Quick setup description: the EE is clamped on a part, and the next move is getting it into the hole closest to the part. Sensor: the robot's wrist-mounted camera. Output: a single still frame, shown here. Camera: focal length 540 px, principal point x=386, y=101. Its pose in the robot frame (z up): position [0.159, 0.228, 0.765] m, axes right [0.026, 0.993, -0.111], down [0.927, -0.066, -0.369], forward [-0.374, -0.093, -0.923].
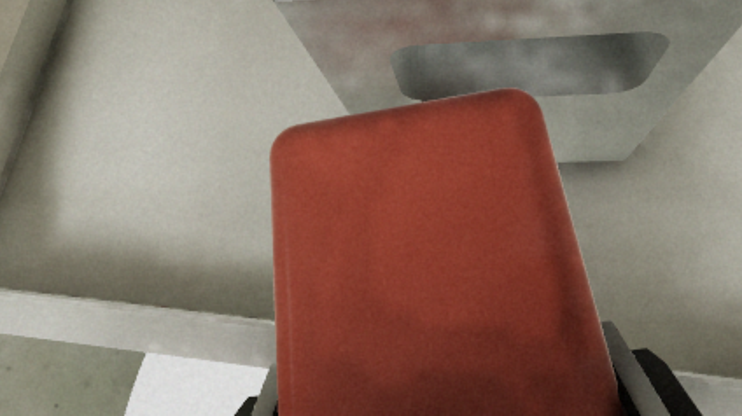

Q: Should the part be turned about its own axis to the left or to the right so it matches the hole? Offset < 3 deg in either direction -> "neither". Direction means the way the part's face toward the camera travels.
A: neither

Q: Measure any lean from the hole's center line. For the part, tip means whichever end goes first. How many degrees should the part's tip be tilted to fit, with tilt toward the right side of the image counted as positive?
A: 9°

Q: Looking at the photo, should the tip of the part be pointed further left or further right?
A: It should be pointed further right.

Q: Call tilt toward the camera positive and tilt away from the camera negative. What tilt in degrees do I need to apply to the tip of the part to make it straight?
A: +3°

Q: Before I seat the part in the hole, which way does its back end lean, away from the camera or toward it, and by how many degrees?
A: Toward the camera, by 3 degrees.

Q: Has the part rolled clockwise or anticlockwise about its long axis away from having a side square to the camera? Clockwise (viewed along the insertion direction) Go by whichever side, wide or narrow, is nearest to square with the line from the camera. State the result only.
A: Anticlockwise

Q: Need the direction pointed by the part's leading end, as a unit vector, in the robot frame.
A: [-0.99, -0.10, -0.05]

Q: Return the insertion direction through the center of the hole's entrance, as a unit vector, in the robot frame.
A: [-1.00, 0.05, 0.00]

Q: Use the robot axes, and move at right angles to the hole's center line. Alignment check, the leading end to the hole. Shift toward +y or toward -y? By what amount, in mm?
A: 30 mm +y

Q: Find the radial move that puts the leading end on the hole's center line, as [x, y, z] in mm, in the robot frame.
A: [1.5, 30.2, -0.4]

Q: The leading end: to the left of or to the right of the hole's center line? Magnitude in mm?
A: 30 mm left

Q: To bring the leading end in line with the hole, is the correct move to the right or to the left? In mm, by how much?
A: 30 mm right

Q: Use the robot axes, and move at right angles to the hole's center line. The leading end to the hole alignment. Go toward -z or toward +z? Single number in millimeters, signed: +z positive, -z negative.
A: 0
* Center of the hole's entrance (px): x=520, y=71
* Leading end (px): x=404, y=123
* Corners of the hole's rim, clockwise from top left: x=384, y=46, x=679, y=29, x=637, y=92, x=404, y=102
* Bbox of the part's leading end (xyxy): [277, 79, 521, 159]
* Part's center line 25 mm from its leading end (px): x=418, y=219

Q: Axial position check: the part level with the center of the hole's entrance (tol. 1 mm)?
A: No
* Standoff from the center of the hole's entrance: 14 mm
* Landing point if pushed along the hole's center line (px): x=405, y=73
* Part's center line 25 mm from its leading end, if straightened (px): x=403, y=221
